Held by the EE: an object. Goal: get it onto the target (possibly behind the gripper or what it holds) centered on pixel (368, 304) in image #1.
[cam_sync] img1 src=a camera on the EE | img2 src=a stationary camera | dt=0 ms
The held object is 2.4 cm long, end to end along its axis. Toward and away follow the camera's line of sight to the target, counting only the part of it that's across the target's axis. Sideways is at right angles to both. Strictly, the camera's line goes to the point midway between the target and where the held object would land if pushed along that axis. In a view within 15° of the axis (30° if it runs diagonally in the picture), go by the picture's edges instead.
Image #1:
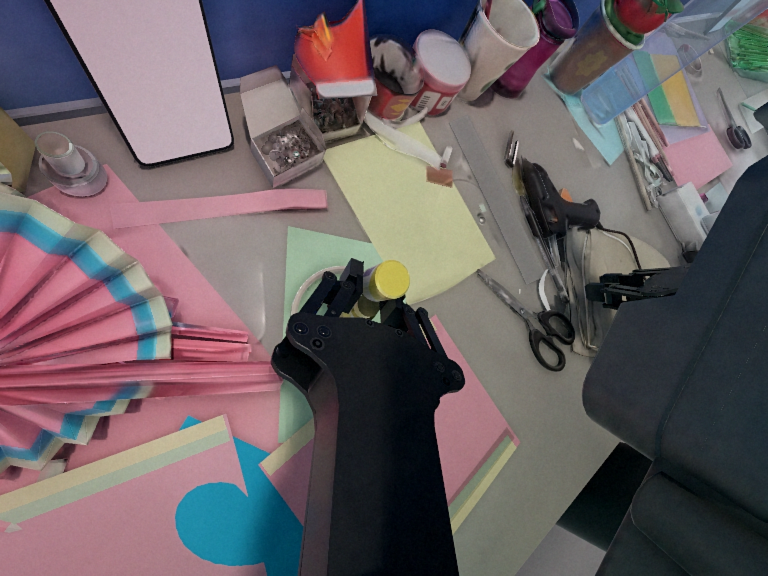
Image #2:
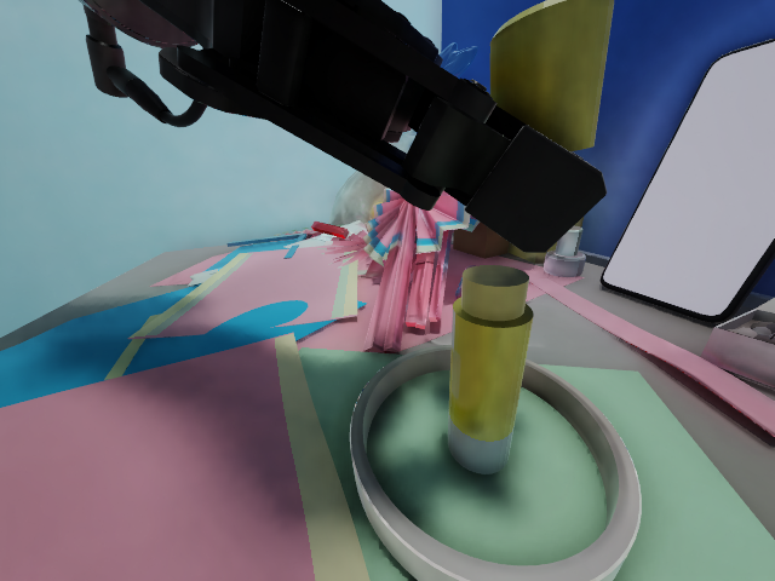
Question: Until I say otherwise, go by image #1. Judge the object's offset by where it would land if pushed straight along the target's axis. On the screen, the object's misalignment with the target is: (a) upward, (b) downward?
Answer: (a) upward
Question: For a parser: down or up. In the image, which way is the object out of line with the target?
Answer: up
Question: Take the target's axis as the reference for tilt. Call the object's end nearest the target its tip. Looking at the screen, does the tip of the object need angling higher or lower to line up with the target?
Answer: Lower
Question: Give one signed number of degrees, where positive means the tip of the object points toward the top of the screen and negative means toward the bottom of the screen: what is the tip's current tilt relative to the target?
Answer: 6.1
